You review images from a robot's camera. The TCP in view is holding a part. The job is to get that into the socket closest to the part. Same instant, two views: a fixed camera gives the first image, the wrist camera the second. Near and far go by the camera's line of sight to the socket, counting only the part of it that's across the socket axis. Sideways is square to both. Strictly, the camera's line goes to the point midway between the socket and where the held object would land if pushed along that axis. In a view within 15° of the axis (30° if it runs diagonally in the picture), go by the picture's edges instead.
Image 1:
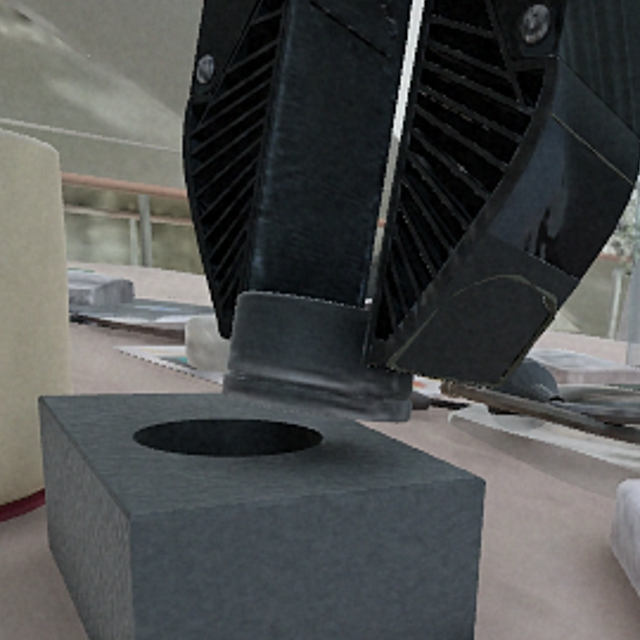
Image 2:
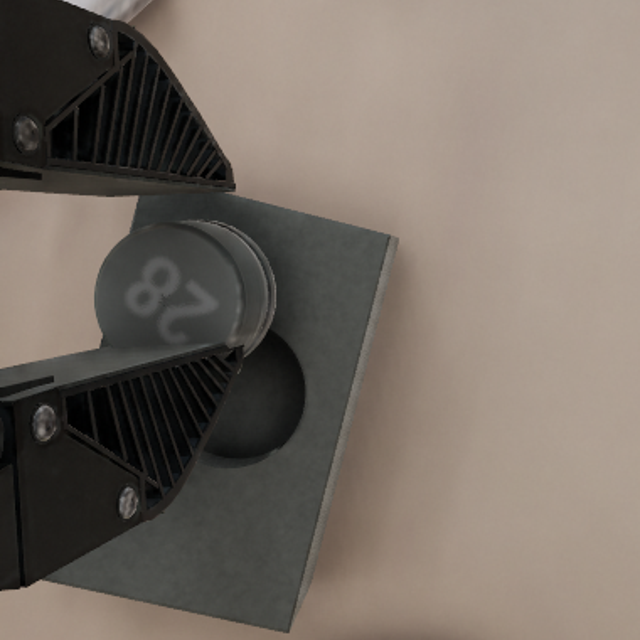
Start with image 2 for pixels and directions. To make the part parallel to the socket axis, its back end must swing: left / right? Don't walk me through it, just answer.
right
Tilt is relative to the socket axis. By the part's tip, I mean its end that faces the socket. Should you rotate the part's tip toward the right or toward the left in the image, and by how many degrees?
Toward the left, 9°
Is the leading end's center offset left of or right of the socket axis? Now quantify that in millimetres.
3 mm left
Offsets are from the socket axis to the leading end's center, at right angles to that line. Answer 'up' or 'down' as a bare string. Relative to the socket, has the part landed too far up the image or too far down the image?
up
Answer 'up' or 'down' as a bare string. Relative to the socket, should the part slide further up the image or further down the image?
down
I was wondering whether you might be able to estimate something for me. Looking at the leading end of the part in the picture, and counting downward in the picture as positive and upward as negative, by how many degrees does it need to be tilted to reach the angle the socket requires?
+2°
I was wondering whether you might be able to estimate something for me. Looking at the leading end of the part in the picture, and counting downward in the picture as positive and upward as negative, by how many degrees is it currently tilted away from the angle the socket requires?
-2°
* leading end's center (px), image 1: (319, 408)
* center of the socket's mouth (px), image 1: (232, 435)
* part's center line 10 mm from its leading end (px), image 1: (326, 350)
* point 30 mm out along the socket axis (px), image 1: (230, 269)
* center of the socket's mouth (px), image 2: (228, 393)
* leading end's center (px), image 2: (204, 294)
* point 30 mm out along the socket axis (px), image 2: (191, 414)
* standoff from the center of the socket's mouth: 9 mm
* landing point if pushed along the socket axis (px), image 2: (214, 293)
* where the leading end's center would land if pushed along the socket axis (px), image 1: (318, 457)
